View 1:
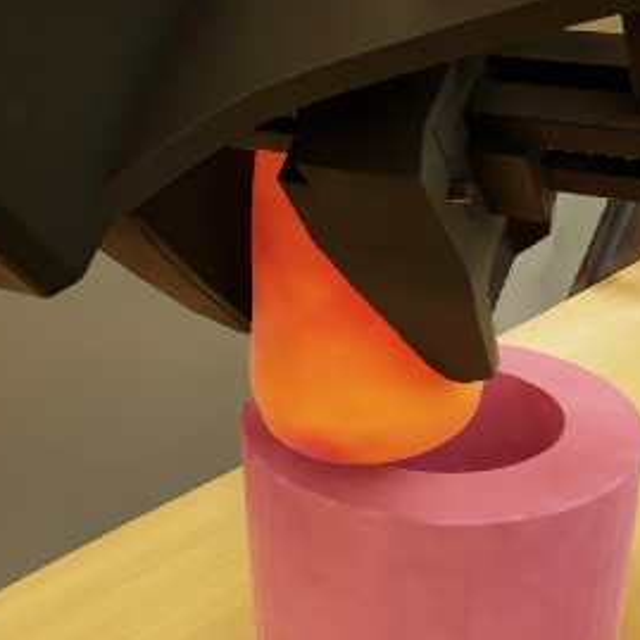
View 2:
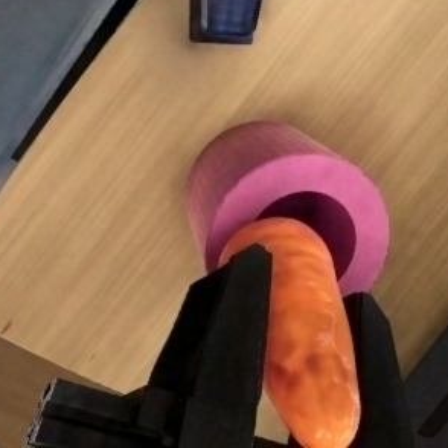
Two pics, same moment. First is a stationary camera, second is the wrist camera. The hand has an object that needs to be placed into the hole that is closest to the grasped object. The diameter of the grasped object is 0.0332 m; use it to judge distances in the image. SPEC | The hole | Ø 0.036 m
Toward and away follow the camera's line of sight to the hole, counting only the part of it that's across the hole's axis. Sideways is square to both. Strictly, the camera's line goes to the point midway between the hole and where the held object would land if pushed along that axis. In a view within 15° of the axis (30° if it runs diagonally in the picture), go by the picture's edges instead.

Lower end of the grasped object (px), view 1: [371, 402]
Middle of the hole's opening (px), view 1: [442, 412]
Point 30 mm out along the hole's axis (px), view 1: [449, 211]
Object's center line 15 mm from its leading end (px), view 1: [363, 312]
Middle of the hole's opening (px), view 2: [301, 247]
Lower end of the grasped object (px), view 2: [270, 261]
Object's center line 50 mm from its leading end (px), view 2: [321, 407]
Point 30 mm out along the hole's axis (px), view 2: [341, 298]
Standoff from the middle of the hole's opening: 2.6 mm
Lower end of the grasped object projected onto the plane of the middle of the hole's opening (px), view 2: [268, 257]
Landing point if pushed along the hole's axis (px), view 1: [371, 418]

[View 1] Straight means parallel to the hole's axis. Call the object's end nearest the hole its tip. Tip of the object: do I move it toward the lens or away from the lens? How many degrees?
Toward the lens, 10°

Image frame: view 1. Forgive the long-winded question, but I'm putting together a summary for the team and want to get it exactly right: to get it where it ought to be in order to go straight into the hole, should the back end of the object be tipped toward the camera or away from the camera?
Away

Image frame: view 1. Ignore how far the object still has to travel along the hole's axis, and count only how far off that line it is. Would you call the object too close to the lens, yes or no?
Yes

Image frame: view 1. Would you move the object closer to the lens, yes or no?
No

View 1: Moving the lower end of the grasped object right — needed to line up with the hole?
Yes

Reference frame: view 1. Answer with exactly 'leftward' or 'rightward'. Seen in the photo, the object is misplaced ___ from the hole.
leftward

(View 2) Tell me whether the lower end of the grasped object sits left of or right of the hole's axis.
Left

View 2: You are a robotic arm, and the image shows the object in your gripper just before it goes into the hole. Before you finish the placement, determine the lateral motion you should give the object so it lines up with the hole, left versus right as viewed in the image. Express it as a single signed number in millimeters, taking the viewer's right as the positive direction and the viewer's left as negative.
+9.9 mm

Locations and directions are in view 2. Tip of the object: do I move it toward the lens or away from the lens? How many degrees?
Away from the lens, 6°

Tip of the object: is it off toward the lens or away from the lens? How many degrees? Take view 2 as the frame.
Toward the lens, 6°
